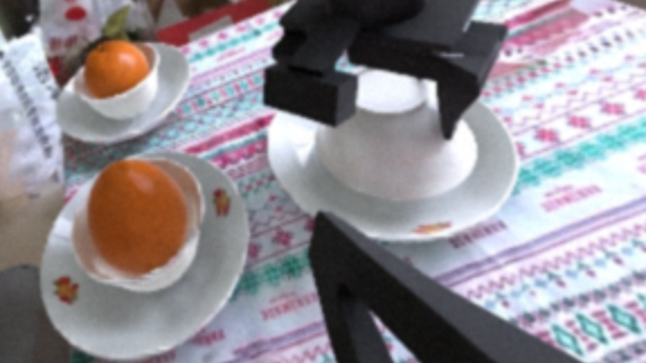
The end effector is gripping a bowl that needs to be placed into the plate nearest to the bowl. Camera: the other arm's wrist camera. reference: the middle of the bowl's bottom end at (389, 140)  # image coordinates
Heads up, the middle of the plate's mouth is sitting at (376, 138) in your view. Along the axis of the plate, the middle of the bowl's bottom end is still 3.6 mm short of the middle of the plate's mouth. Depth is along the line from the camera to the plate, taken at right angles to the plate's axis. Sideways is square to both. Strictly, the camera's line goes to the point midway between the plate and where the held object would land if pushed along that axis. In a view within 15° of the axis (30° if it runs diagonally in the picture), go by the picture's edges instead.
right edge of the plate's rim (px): (510, 139)
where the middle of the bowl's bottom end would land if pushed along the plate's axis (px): (390, 144)
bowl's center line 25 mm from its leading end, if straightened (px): (387, 118)

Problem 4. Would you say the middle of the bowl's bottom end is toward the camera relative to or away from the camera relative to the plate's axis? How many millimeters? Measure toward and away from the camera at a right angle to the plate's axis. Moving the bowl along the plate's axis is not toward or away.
Can't tell exactly from this view: probably between 11.0 mm toward and 0.0 mm. A closer look or another angle would help.

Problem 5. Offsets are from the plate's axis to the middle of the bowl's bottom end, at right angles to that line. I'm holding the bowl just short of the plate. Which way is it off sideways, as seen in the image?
Right.

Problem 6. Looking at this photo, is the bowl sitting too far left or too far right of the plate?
It's sitting too far right.
